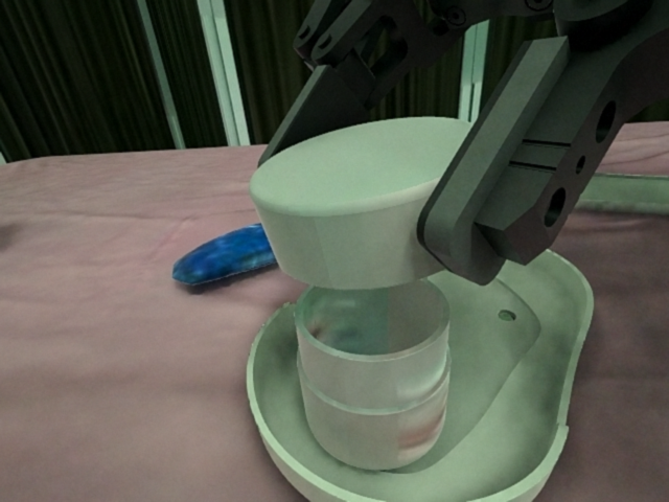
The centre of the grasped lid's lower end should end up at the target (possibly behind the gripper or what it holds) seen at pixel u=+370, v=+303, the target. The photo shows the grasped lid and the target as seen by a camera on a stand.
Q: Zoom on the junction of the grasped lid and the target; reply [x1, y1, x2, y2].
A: [210, 100, 570, 460]
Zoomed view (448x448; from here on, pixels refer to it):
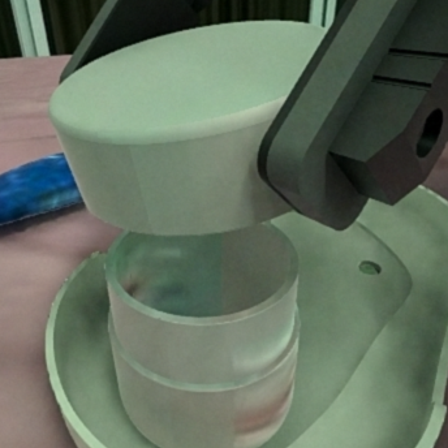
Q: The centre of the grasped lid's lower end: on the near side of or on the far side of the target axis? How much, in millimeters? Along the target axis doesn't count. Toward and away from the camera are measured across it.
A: 1 mm to the far side
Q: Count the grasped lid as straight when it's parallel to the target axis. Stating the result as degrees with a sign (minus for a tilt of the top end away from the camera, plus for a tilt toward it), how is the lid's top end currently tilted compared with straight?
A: +6°
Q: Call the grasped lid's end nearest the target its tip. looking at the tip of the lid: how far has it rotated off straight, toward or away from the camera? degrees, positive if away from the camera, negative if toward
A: +6°
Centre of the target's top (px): (199, 252)
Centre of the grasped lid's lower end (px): (204, 151)
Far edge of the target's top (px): (198, 204)
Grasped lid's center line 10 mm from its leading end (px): (196, 107)
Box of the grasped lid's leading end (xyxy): [78, 97, 348, 237]
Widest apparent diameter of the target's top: 195 px
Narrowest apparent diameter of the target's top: 120 px
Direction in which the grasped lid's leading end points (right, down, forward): [0.21, 0.82, 0.53]
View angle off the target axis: 53°
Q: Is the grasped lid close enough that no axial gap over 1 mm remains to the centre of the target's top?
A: No
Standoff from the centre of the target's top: 26 mm
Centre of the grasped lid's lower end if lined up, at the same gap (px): (195, 152)
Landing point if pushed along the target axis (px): (207, 250)
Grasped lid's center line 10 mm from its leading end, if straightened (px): (202, 105)
